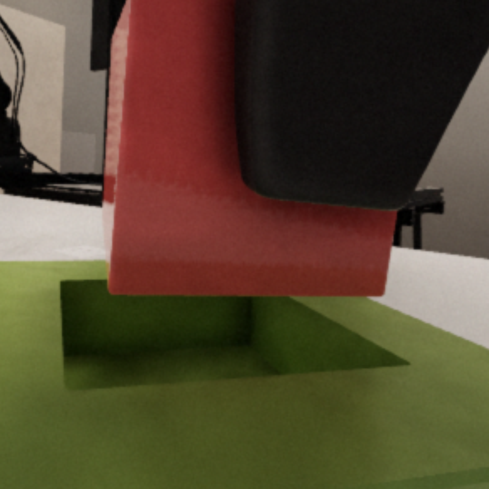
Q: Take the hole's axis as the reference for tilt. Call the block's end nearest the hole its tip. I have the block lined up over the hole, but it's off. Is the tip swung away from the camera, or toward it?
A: Away from the camera.

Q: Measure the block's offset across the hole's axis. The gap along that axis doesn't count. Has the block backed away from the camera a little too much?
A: Yes

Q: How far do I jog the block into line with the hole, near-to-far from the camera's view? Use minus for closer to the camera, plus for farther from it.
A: -6.2 mm

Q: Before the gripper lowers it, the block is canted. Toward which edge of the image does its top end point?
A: Right

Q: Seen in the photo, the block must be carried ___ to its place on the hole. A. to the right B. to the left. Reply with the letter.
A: B
